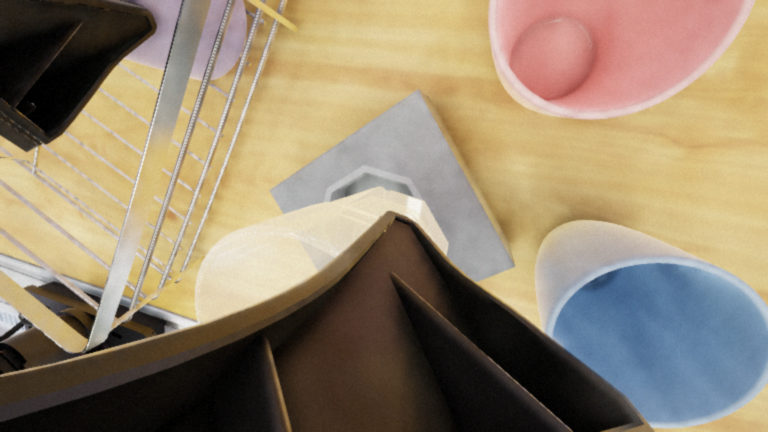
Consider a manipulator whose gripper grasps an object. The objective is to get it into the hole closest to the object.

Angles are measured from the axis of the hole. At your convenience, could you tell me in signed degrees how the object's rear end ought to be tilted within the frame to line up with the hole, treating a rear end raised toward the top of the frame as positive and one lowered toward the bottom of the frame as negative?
+4°

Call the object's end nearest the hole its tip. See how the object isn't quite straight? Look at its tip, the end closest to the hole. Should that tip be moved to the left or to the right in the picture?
Left

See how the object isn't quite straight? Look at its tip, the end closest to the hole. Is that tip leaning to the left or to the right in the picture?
Right

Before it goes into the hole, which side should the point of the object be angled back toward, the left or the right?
It should be angled back toward the left.

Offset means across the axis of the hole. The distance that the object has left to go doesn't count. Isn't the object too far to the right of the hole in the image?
Yes
